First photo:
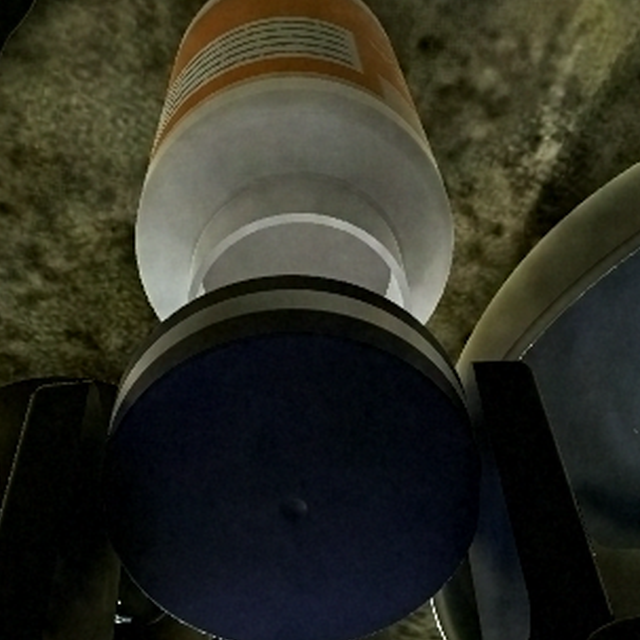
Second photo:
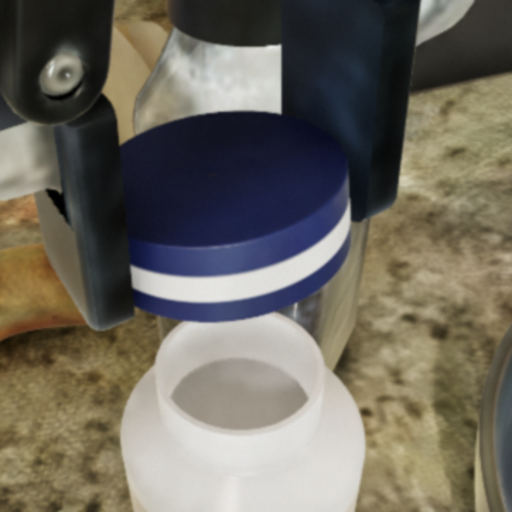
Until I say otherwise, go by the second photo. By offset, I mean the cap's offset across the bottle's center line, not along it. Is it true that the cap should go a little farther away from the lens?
No
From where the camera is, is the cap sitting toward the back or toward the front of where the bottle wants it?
back
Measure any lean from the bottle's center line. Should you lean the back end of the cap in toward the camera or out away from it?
toward
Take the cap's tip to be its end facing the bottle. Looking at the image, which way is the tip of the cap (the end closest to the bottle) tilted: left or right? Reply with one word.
right
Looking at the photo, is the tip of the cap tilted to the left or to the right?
To the right.
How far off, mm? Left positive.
2.5 mm
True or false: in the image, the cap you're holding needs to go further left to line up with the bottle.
False
